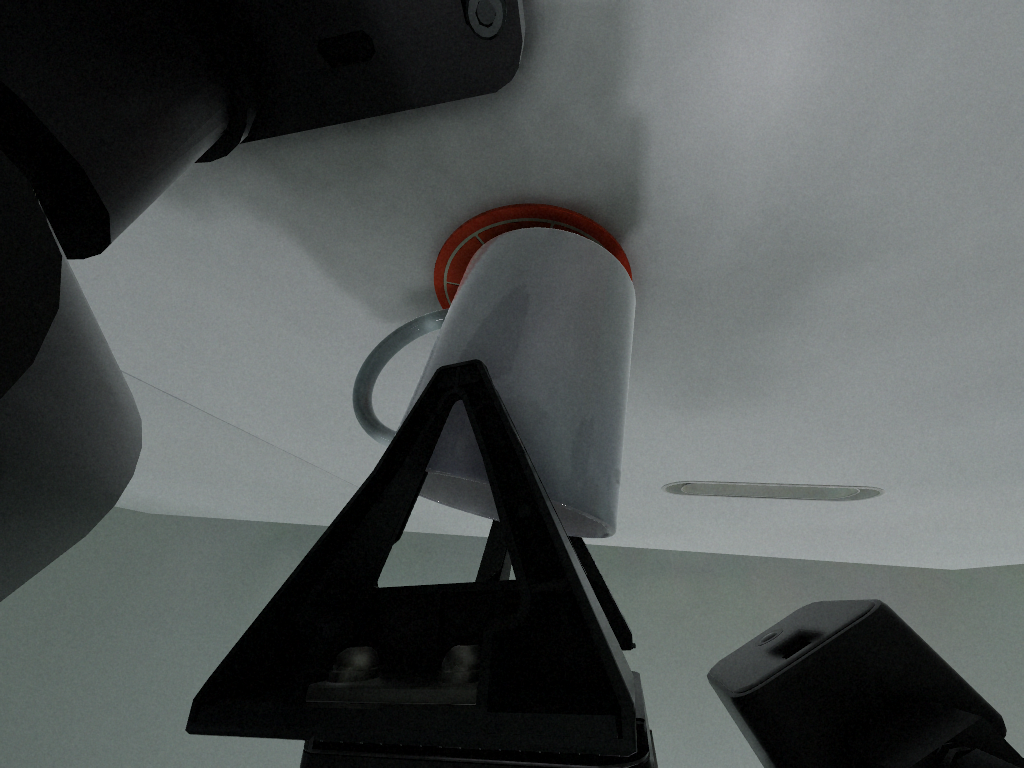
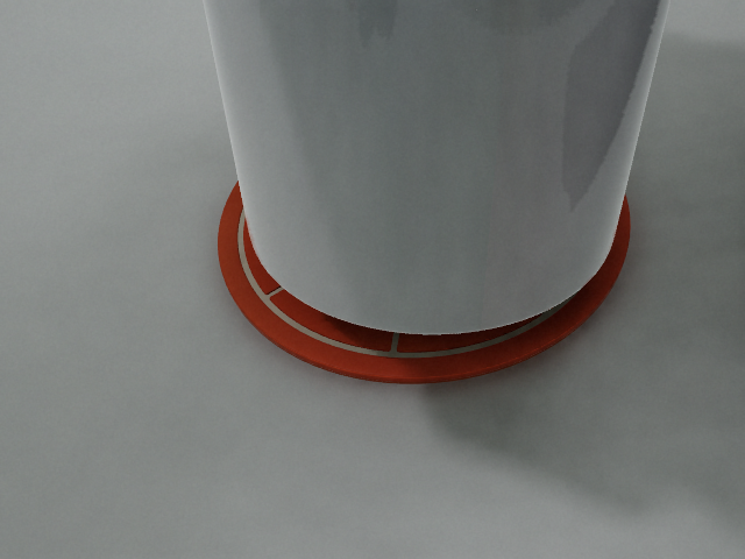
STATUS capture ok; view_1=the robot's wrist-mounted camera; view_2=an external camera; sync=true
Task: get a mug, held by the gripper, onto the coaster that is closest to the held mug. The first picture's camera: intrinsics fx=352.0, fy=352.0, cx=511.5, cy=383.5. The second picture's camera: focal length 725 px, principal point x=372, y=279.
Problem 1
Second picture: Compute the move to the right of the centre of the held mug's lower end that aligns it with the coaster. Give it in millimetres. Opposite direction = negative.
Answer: -2.4
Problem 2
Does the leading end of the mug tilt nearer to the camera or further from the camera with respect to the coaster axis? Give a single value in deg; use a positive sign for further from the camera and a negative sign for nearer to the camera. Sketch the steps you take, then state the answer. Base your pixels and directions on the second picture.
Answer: If it were straight, the mug would be seen about 47° from end-on
It's seen about 55° from end-on
Its rear end leans 55 - 47 = 8° further from the camera, so its leading end points nearer to the camera
=> -8
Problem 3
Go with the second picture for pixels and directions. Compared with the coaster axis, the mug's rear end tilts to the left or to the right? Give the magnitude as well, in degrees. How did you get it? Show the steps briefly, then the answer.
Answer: Leading end at x=428, y=215
30 mm back along its center line: x=430, y=89
If it were straight, that would be at x=420, y=101
The difference has a component of 10.6 px to the right
At about 5.21 px/mm, that's 10.6 / 5.21 = 2.0 mm
Its rear end leans asin(2.0 / 30) = 4° that way, so its leading end points to the left
=> right, 4 degrees
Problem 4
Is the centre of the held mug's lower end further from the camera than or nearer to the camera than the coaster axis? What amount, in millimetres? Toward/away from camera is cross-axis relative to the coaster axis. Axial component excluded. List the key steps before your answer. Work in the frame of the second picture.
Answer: The second picture: leading end at x=428, y=215, coaster at x=417, y=207
The first picture: leading end at x=547, y=297, coaster at x=530, y=298
Let g be the gap along the axis, d the offset away from the second picture's camera, and s the offset to the right in the second picture
s ≈ 2.4 mm
In the second picture it looks -2.1 mm out along the axis: 0.74 g + 0.68 d - 0.01 s = -2.1
In the first picture it looks 8.0 mm across the axis (right is positive): -0.7 d - 0.72 s = 8.0
Solving: g = 10.0 mm, d = -13.9 mm
=> nearer, 13.9 mm
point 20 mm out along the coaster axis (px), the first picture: x=528, y=328
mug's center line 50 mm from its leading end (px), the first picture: x=524, y=390
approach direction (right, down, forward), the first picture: [0.09, -0.86, 0.51]
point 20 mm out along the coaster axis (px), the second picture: x=412, y=141
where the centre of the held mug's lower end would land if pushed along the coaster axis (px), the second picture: x=430, y=247
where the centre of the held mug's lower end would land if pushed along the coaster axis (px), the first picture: x=548, y=282
